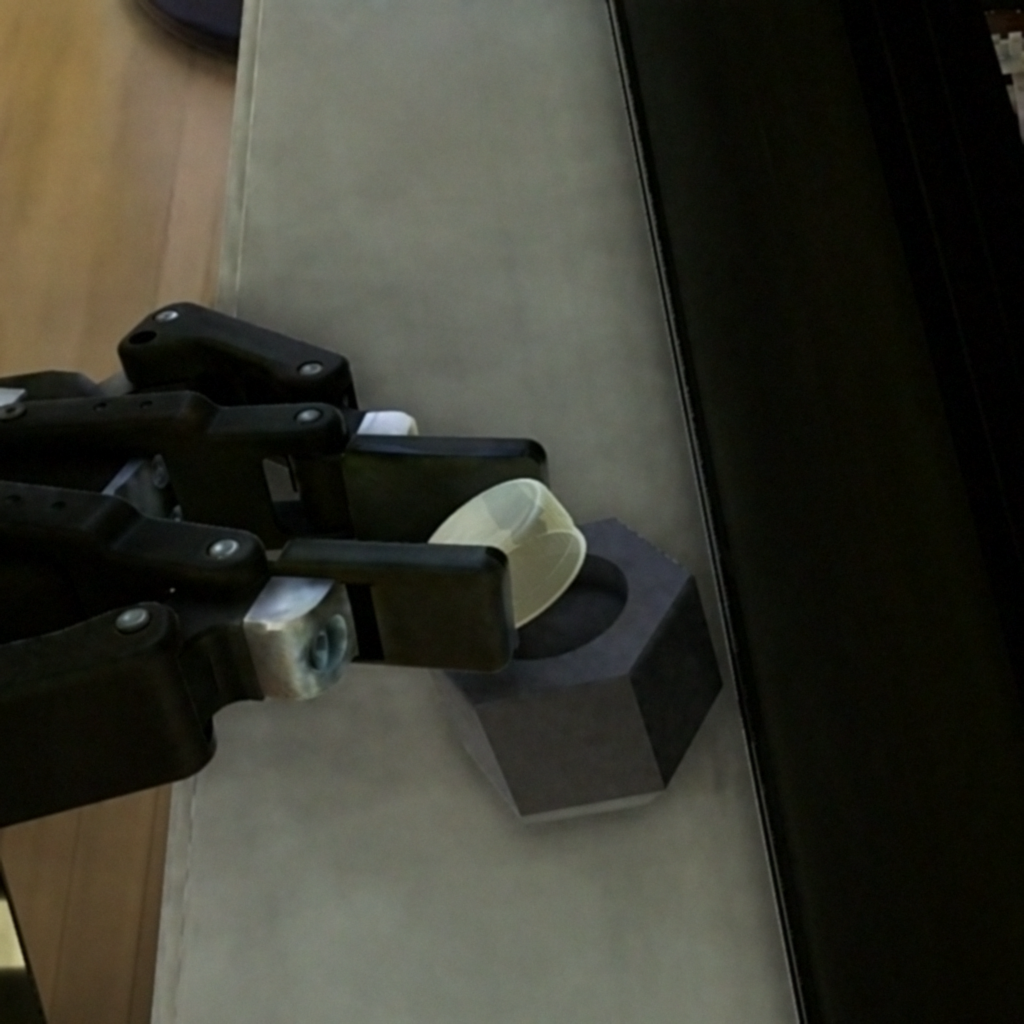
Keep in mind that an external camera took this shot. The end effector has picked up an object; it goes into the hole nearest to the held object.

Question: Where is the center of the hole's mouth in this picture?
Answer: (549, 603)
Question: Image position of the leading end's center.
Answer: (520, 582)
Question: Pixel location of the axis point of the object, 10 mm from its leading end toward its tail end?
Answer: (487, 540)
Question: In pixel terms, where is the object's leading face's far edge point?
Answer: (512, 548)
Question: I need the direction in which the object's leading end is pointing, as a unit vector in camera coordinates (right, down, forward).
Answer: [0.56, 0.73, 0.40]
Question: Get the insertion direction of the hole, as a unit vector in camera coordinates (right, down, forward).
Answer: [0.28, 0.79, 0.54]
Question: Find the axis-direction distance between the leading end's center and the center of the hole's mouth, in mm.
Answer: 8.1 mm
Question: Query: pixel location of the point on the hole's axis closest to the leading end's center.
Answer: (537, 568)
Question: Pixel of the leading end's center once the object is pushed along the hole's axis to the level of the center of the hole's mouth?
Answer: (533, 617)
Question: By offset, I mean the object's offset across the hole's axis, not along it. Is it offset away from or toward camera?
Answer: Toward
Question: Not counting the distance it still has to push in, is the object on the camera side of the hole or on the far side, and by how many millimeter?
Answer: On the camera side, 2.1 mm.
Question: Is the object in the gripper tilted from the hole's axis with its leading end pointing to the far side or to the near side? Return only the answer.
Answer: Near side
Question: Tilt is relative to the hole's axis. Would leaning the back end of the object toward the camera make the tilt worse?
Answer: No
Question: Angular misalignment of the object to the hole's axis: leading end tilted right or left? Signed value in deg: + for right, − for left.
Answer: 16
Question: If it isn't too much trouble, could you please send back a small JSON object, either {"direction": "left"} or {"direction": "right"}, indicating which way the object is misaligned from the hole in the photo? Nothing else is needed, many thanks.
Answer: {"direction": "left"}
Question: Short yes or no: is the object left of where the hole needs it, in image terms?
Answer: Yes
